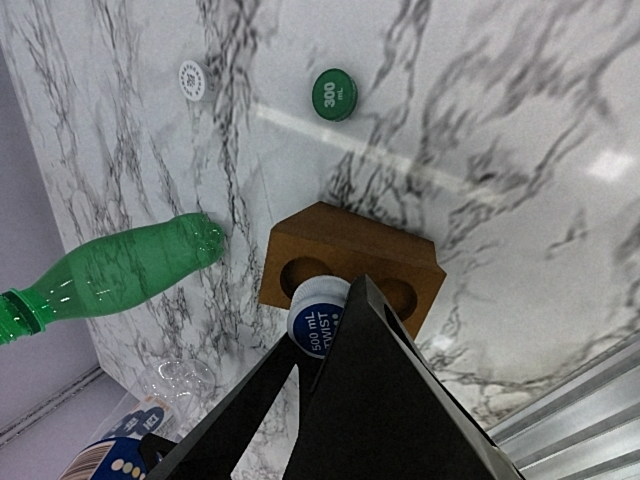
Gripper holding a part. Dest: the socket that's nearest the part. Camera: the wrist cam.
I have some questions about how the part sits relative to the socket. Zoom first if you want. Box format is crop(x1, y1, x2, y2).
crop(240, 190, 430, 380)
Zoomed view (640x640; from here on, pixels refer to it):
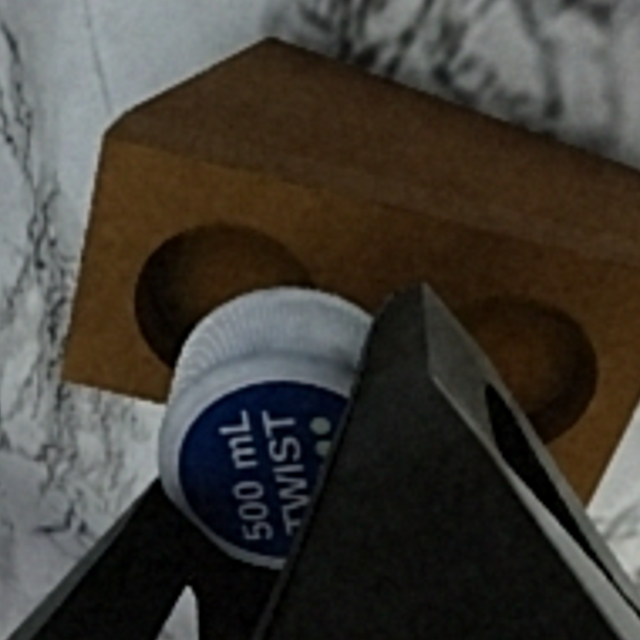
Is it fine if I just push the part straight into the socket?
No. Move the part 11.6 mm left and 7.2 mm to the far side. Then push it straight in.
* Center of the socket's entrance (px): (225, 309)
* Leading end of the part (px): (291, 390)
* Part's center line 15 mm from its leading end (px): (286, 471)
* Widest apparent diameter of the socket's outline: 185 px
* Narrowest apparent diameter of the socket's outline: 162 px
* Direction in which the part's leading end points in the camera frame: [0.06, -0.33, 0.94]
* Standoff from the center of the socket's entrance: 30.4 mm
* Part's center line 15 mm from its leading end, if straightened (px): (285, 470)
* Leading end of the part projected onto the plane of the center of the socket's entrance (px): (298, 283)
